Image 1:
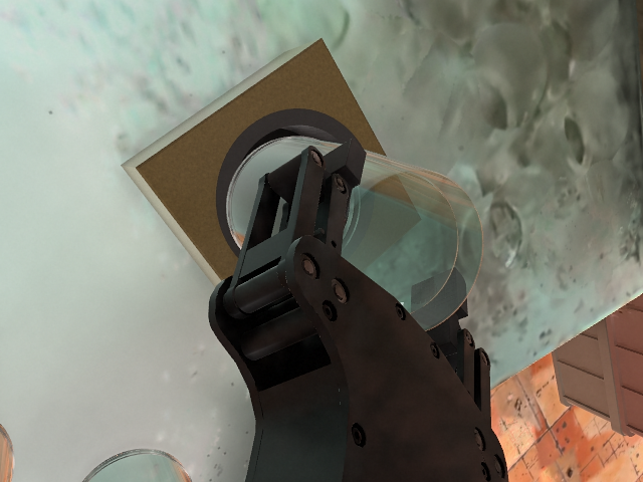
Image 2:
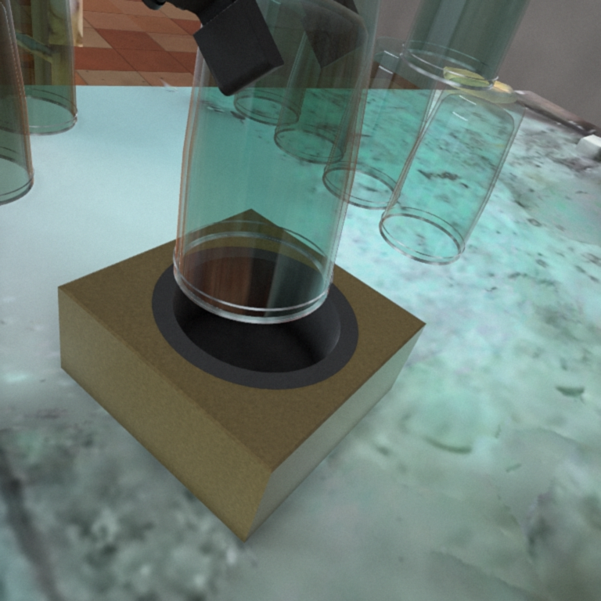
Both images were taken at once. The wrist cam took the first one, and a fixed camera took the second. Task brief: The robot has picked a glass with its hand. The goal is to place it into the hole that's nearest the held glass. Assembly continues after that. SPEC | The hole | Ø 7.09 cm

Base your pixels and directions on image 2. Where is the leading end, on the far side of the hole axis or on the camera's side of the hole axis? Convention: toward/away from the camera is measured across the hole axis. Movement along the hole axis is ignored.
far side

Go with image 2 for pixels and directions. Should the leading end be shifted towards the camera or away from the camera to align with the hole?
towards

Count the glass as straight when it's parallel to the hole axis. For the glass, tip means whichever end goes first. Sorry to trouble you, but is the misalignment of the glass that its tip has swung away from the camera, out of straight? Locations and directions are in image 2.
No

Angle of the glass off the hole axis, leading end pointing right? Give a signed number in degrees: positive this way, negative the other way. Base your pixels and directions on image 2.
4.4

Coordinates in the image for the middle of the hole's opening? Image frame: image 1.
(300, 197)

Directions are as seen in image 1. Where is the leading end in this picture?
(292, 205)

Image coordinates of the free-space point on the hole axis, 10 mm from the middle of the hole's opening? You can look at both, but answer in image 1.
(309, 199)

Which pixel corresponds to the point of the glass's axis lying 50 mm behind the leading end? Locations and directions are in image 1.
(334, 222)

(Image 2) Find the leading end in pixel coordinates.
(253, 274)

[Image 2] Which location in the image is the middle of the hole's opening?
(259, 308)

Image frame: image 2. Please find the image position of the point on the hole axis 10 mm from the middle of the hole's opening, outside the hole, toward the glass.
(264, 290)

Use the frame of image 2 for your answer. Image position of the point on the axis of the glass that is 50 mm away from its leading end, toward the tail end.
(270, 161)

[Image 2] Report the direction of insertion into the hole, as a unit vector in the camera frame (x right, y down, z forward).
[-0.25, 0.75, 0.62]

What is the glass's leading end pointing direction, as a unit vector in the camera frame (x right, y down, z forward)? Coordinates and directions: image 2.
[-0.18, 0.79, 0.58]

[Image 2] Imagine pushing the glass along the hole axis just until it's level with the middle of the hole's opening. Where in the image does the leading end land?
(248, 293)

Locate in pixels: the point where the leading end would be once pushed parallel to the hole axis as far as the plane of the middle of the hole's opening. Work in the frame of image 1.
(283, 203)

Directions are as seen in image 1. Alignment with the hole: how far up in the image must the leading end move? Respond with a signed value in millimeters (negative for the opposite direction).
4.4

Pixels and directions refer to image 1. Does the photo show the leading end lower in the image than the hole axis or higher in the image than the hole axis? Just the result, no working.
lower
